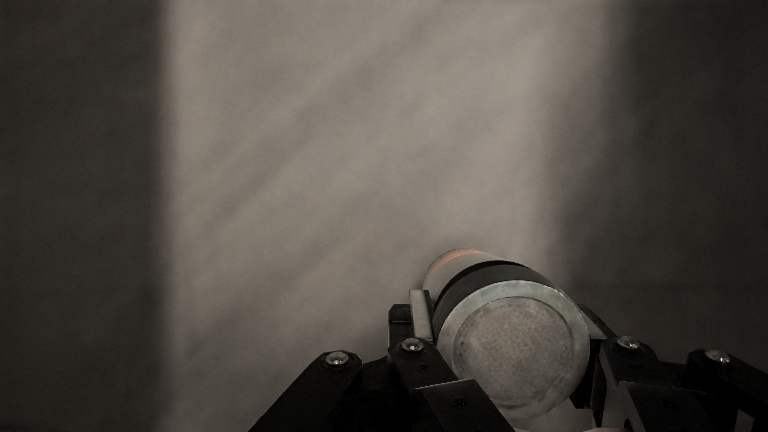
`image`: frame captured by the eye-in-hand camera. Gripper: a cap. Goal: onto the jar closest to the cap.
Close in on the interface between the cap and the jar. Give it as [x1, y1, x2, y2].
[340, 150, 620, 430]
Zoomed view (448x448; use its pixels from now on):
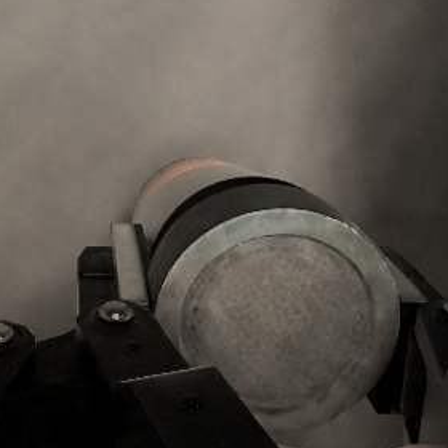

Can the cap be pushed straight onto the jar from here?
Not yet. Swing the cap's back end 3° to the left and 14° toward the top of the picture, pivoting on its leading end. Then slide it straight on.

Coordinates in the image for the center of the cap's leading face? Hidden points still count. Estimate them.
(258, 291)

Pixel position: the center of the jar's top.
(253, 284)

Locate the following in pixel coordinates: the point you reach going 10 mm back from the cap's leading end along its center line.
(272, 318)

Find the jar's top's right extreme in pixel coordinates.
(364, 285)

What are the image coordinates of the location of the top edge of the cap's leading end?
(264, 183)

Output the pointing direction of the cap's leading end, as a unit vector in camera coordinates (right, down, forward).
[-0.01, -0.22, 0.97]

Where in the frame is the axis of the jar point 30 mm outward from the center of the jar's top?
(291, 325)

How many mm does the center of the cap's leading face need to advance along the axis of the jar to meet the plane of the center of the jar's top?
6.5 mm

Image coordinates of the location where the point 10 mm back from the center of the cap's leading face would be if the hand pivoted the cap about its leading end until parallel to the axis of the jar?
(269, 304)

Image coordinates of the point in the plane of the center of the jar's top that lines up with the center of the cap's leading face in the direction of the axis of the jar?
(251, 283)
